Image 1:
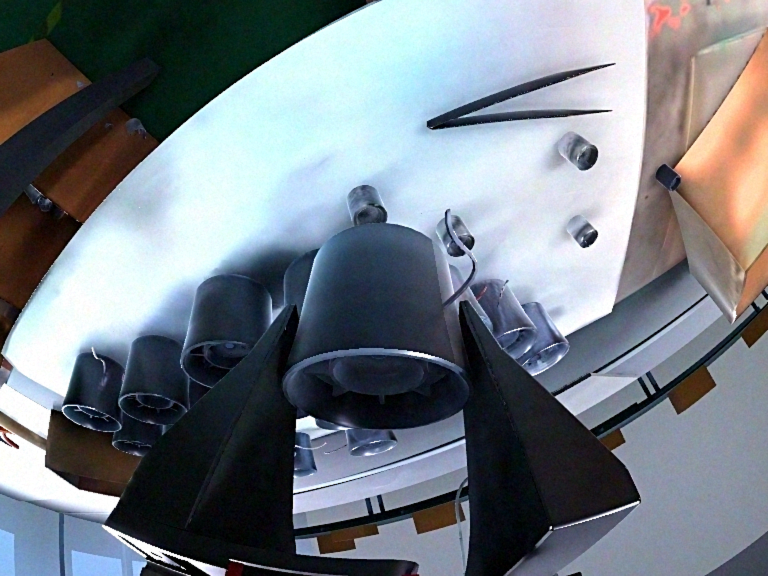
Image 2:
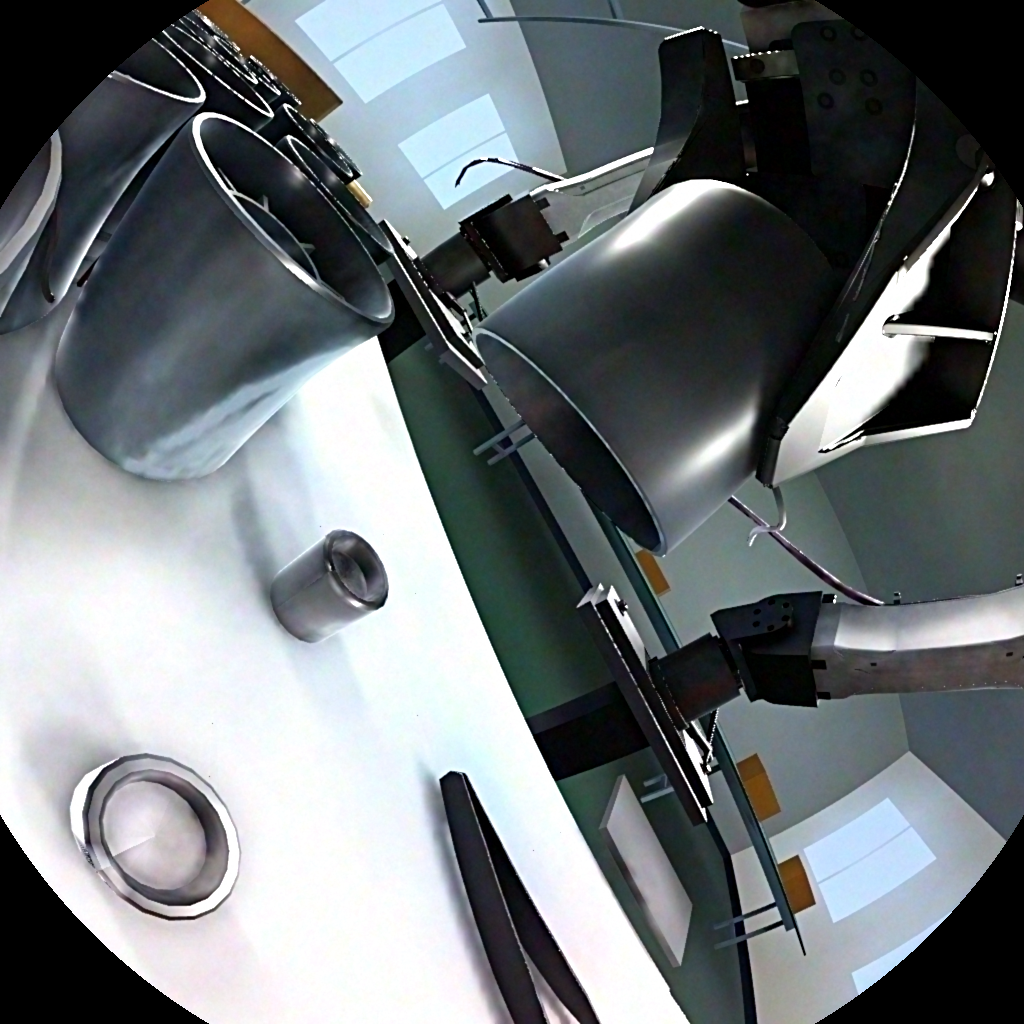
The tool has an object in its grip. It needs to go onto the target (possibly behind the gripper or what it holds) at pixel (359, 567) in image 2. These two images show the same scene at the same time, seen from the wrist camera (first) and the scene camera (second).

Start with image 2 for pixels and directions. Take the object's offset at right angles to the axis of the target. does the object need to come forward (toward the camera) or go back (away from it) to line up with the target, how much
forward, 7.1 mm
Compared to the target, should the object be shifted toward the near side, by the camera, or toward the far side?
Toward the near side, 7.1 mm.
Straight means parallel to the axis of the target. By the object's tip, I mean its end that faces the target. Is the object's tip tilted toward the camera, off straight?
Yes.
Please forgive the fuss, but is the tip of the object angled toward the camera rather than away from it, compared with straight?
Yes
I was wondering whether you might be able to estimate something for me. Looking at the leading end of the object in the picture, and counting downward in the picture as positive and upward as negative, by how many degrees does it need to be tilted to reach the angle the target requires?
-8°
